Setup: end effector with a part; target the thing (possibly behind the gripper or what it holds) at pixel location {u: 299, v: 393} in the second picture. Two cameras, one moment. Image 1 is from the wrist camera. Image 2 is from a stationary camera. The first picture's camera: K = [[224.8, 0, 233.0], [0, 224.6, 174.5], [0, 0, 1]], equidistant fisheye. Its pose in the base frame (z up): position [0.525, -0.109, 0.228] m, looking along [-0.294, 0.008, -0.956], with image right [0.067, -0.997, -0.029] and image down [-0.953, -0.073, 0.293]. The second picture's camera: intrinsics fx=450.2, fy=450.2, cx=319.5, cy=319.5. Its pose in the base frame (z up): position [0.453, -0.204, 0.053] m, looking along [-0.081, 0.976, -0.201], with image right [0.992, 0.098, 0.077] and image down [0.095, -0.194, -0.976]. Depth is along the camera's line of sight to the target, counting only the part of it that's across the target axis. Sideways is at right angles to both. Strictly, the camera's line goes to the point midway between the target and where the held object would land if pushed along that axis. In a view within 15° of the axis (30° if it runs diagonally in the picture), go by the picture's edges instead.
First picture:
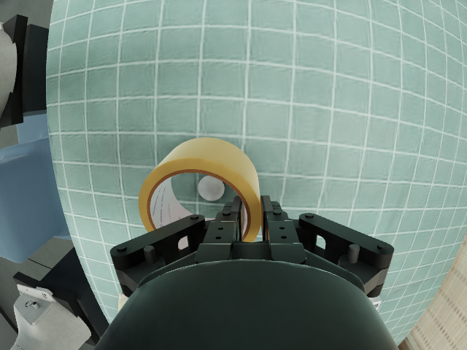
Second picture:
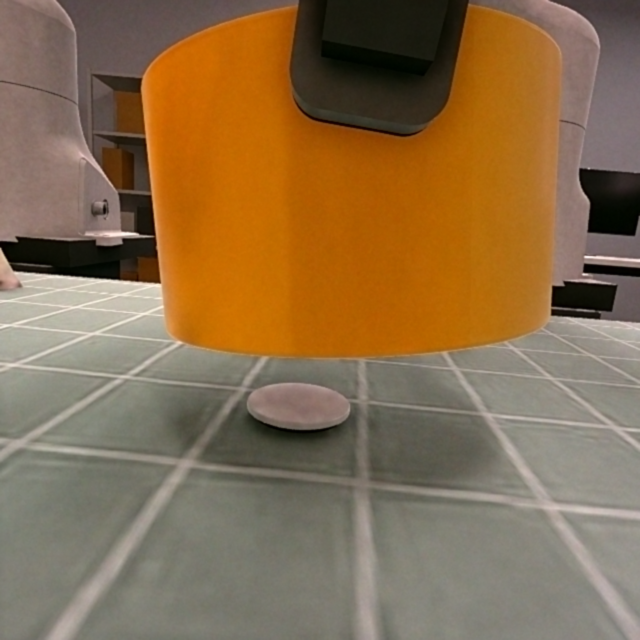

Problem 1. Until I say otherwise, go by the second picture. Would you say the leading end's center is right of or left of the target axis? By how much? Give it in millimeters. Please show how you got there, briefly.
Leading end at (351, 314), target at (299, 393)
Gap along the axis ≈ 24.0 mm
Pushed straight on, it lands at (344, 399)
Its miss has a component of 45.1 px right
Scale that way ≈ 3.58 px/mm
Offset = 45.1 / 3.58 = 12.6 mm
So: Right, 12.6 mm

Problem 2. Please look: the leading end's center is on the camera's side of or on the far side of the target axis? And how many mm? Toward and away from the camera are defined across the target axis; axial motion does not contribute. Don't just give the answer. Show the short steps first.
The second picture: leading end at (351, 314), target at (299, 393)
The first picture: leading end at (208, 185), target at (210, 189)
Let g be the gap along the axis, d the offset away from the second picture's camera, and s the offset to the right in the second picture
s ≈ 12.6 mm
In the second picture it looks 21.7 mm out along the axis: 0.93 g + 0.36 d - 0.02 s = 21.7
In the first picture it looks -3.2 mm across the axis (right is positive): -0.94 d - 0.34 s = -3.2
Solving: g = 24.1 mm, d = -1.2 mm
So: Camera's side, 1.2 mm

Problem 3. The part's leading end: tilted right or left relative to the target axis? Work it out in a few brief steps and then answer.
Leading end at (351, 314)
30 mm back along its center line: (348, 199)
If it were straight, that would be at (362, 199)
The difference has a component of 14.1 px left
At about 3.92 px/mm, that's 14.1 / 3.92 = 3.6 mm
Its rear end leans asin(3.6 / 30) = 7° that way, so its leading end points right
So: Right

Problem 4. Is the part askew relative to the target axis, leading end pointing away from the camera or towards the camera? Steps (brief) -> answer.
If it were straight, the part would be seen about 79° from end-on
It's seen about 81° from end-on
Its rear end leans 81 - 79 = 2° away from the camera, so its leading end points towards the camera
So: Towards
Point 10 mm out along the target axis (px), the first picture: (209, 192)
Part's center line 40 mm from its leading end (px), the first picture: (200, 208)
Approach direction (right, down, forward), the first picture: [0.03, -0.29, 0.96]
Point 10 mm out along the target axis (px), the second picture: (301, 359)
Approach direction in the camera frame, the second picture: [-0.08, 0.98, 0.20]
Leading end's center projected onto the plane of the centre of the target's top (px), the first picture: (211, 178)
